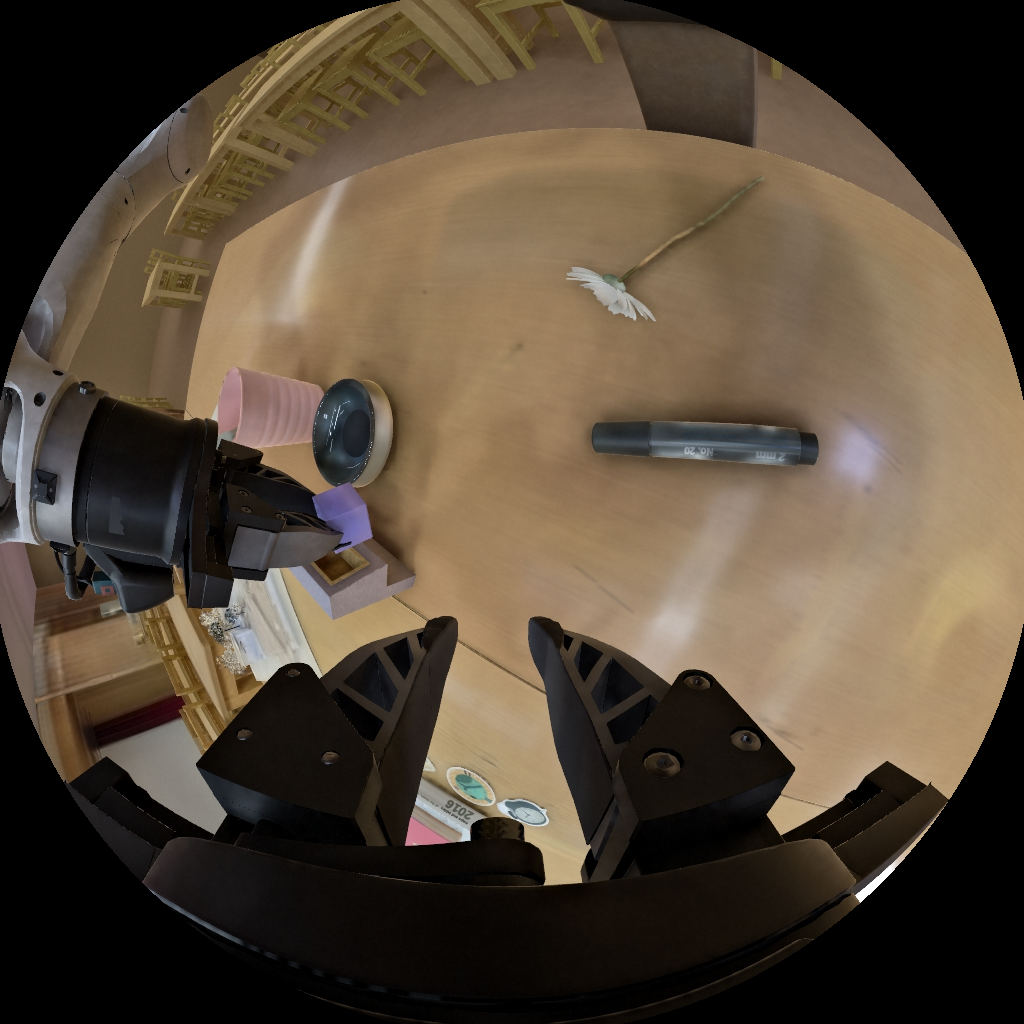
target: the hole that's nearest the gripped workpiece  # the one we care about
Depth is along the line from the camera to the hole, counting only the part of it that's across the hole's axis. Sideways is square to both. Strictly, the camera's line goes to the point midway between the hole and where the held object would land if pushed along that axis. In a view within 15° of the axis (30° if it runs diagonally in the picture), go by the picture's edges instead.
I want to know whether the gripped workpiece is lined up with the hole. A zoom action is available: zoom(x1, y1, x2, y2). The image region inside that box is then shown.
zoom(270, 450, 430, 610)
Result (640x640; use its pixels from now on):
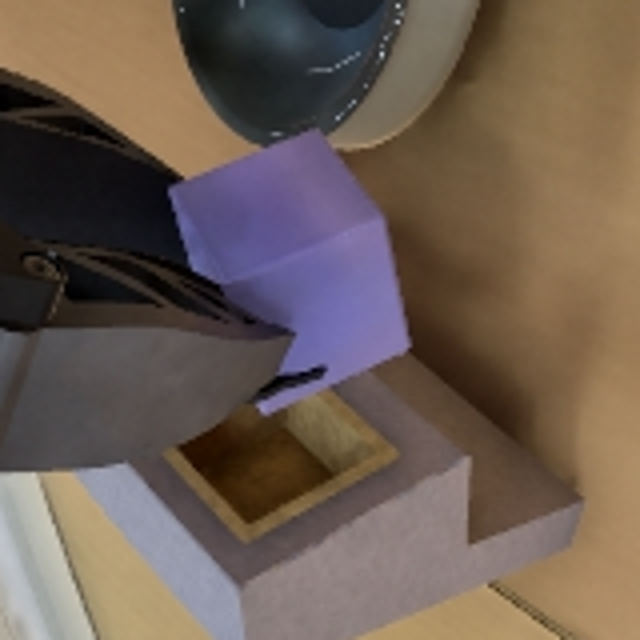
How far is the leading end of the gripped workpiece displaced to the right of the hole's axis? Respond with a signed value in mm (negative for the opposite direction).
+8.3
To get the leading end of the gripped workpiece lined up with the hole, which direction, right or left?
left
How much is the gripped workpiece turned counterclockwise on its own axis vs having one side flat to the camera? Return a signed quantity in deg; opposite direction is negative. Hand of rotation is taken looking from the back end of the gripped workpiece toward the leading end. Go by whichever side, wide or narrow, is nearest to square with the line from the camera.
+12
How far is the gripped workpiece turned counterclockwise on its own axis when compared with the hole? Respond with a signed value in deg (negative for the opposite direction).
-13
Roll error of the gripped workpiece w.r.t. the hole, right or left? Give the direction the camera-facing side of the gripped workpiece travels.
left
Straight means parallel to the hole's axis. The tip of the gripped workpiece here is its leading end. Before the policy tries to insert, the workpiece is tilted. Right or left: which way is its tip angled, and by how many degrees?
Right, 10 degrees
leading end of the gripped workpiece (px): (305, 332)
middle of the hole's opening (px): (265, 439)
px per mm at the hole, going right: 5.3
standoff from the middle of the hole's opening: 27.6 mm
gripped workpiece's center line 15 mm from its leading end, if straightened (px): (304, 262)
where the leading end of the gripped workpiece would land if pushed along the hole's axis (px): (310, 449)
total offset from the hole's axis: 8.9 mm
